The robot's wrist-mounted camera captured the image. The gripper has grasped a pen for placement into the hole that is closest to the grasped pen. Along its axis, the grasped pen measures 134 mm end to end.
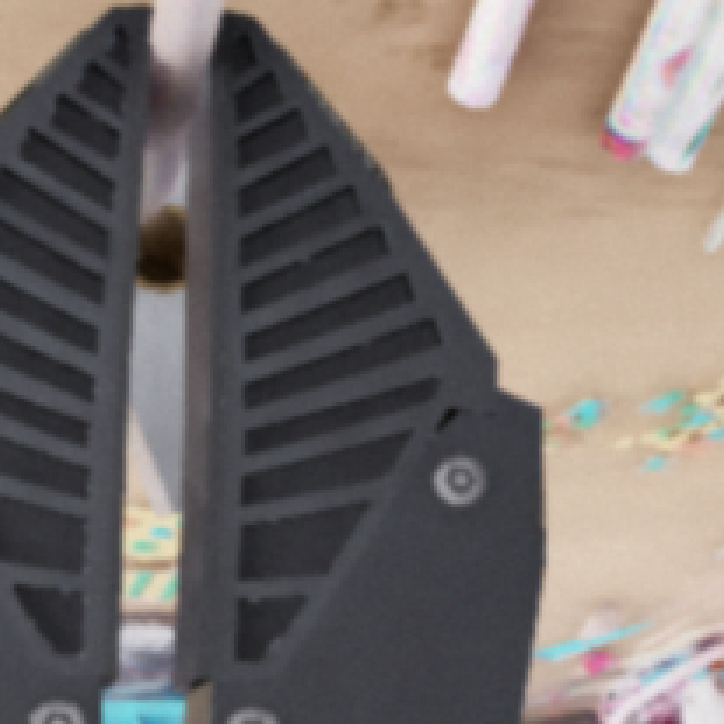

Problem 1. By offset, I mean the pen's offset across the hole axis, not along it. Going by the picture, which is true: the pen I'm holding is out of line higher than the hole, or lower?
higher
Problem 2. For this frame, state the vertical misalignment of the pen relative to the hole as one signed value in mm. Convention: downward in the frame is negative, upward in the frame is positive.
+3.6 mm
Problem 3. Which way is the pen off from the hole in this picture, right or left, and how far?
Left, 3.0 mm
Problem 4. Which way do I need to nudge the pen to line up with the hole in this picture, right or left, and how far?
Right, 3.0 mm
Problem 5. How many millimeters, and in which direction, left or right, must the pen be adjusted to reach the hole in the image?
3.0 mm, right
